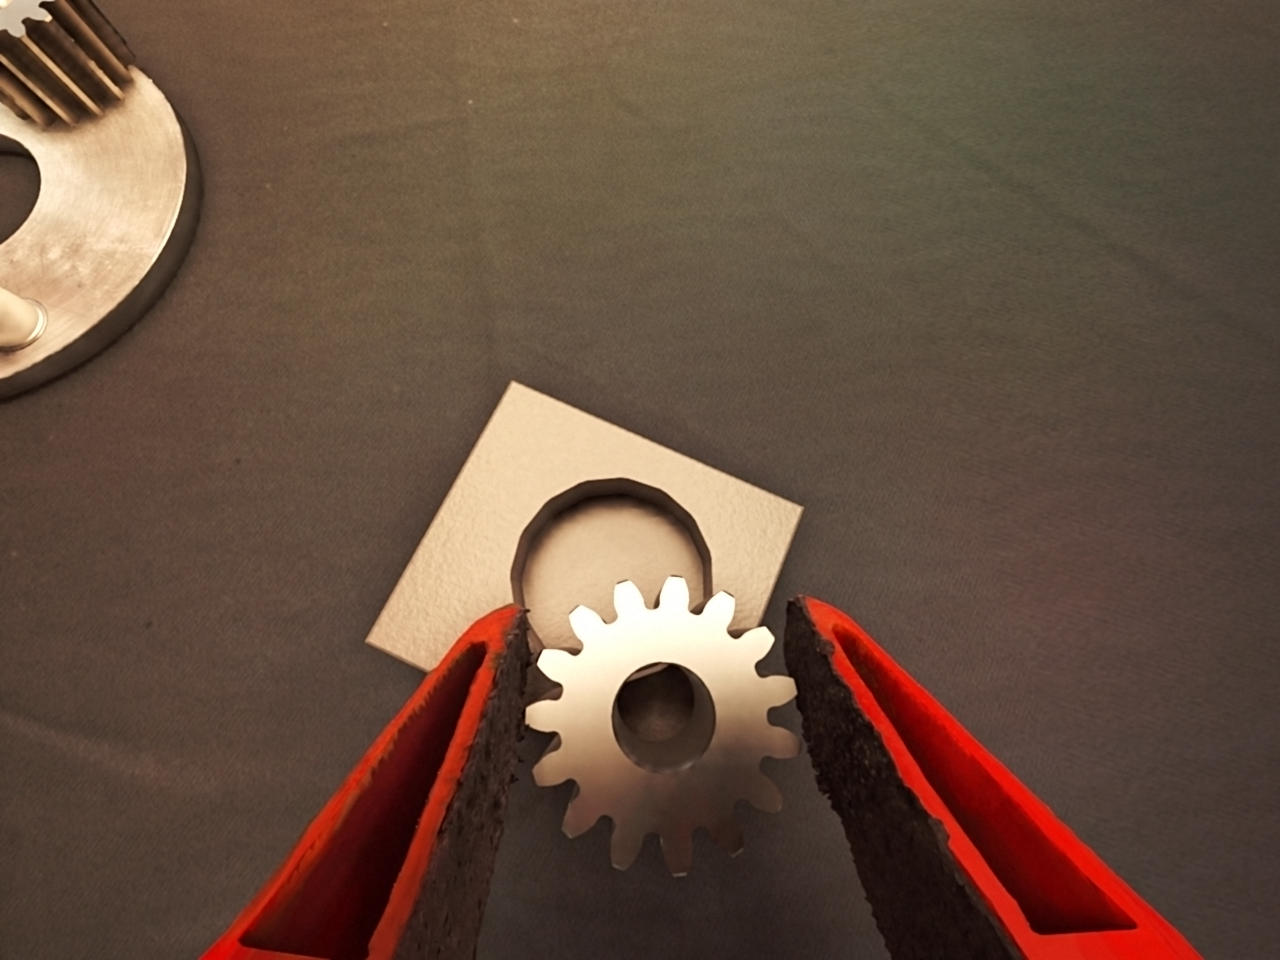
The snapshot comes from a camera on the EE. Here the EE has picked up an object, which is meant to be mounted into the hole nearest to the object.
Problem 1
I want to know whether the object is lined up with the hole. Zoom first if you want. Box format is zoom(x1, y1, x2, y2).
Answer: zoom(250, 230, 980, 960)
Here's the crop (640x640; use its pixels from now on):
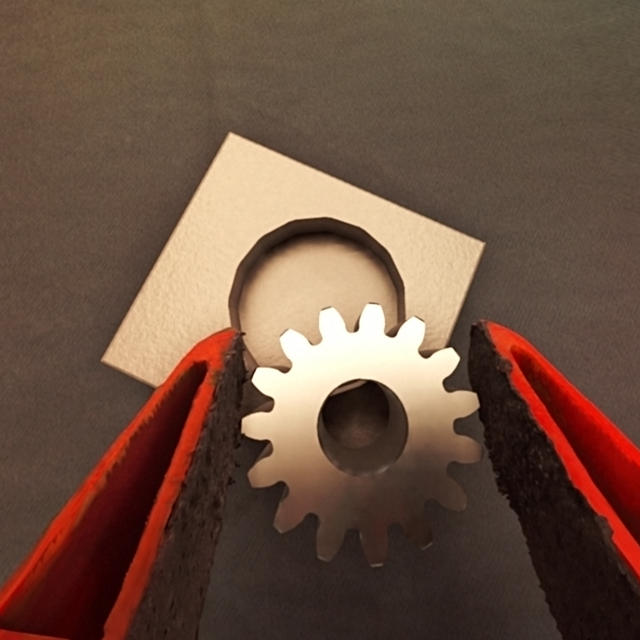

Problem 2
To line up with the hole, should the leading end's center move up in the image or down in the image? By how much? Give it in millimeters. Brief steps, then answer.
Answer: Leading end at (355, 410), hole at (317, 302)
Gap along the axis ≈ 6.3 mm
Pushed straight in, it lands at (353, 407)
Its miss has a component of 105.1 px down in the image
Scale that way ≈ 4.31 px/mm
Offset = 105.1 / 4.31 = 24.4 mm
Answer: 24.4 mm up

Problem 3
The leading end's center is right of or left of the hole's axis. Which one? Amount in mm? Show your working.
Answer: Leading end at (355, 410), hole at (317, 302)
Gap along the axis ≈ 6.3 mm
Pushed straight in, it lands at (353, 407)
Its miss has a component of 36.5 px right
Scale that way ≈ 4.16 px/mm
Offset = 36.5 / 4.16 = 8.8 mm
Answer: 8.8 mm right

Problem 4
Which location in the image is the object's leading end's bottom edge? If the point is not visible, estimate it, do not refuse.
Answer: (356, 518)

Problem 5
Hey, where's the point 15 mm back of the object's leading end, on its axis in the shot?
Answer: (359, 418)

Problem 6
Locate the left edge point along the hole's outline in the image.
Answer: (227, 302)

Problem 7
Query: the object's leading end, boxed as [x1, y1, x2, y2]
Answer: [260, 313, 450, 516]

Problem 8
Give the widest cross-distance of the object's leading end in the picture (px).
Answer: 203

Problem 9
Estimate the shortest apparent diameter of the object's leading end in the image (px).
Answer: 189

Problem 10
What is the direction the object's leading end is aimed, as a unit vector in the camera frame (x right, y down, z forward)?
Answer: [-0.02, 0.27, 0.96]

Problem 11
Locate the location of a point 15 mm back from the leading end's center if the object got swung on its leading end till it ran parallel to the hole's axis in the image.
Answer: (359, 419)
